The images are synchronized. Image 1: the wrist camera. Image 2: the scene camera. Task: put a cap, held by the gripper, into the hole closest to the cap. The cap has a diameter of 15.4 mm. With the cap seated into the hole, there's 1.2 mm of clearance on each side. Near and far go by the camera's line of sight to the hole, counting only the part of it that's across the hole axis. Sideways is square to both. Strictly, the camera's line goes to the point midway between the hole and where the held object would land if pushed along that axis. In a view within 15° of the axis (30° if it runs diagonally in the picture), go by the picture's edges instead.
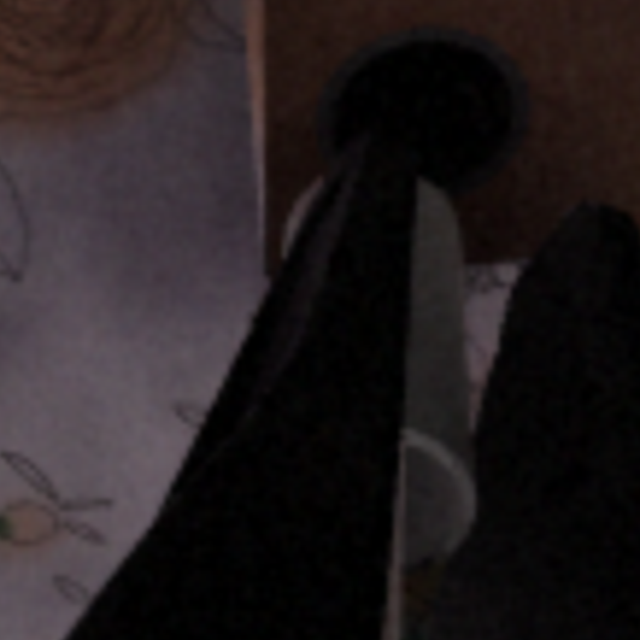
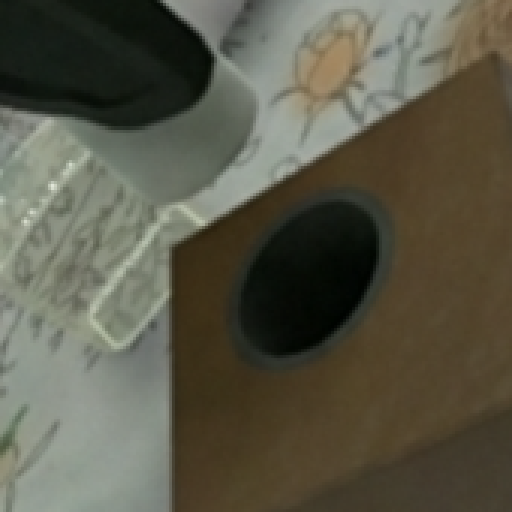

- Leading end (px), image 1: [372, 231]
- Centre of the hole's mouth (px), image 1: [423, 118]
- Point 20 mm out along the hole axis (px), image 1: [454, 259]
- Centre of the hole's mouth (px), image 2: [307, 277]
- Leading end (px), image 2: [202, 146]
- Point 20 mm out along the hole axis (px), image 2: [172, 173]
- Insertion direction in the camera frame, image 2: [0.69, 0.50, 0.52]
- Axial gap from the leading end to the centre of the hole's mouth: 15.8 mm
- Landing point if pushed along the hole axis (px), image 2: [303, 227]
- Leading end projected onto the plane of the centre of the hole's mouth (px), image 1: [354, 121]
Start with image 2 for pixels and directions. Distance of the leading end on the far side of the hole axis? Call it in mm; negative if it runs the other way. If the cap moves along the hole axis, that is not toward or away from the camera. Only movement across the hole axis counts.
5.6
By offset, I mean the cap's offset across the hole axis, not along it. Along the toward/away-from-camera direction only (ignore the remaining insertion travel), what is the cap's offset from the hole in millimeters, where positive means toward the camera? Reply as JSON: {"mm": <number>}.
{"mm": -5.6}
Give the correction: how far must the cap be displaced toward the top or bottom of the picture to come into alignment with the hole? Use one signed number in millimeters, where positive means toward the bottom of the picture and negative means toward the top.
+3.8 mm
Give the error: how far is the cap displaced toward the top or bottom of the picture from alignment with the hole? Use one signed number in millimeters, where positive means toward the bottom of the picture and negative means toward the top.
-3.8 mm
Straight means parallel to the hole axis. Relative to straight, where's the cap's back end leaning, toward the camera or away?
It's leaning away from the camera.
